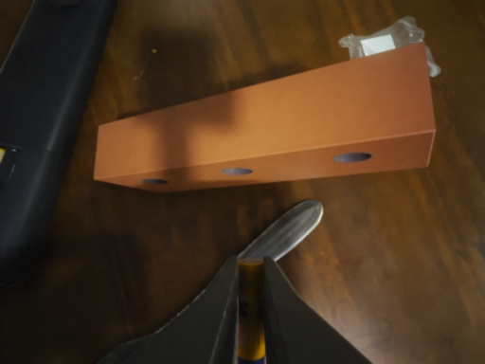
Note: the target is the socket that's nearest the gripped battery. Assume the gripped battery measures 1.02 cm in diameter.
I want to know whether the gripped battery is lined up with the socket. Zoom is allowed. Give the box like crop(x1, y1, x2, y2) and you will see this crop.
crop(110, 74, 400, 364)
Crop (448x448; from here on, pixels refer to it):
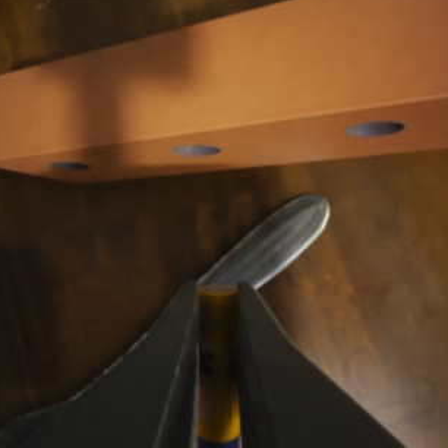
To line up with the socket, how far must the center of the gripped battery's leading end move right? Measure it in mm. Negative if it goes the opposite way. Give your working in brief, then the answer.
Leading end at (217, 288), socket at (197, 150)
Gap along the axis ≈ 35.0 mm
Pushed straight in, it lands at (217, 145)
Its miss has a component of 19.7 px right
Scale that way ≈ 3.88 px/mm
Offset = 19.7 / 3.88 = 5.1 mm
=> -5.1
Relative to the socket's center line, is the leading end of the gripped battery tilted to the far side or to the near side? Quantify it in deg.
10° to the near side
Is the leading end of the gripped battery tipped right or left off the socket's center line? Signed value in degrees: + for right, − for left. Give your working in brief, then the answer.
Leading end at (217, 288)
30 mm back along its center line: (218, 416)
If it were straight, that would be at (218, 425)
The difference has a component of 0.5 px right
At about 4.33 px/mm, that's 0.5 / 4.33 = 0.1 mm
Its back end leans asin(0.1 / 30) = 0° that way
=> 0
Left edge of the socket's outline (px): (175, 150)
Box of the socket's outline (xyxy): [175, 145, 220, 155]
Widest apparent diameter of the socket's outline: 45 px
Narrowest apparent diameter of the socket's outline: 10 px
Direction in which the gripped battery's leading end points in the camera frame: [0.00, -1.00, 0.02]
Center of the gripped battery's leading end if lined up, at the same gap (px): (196, 287)
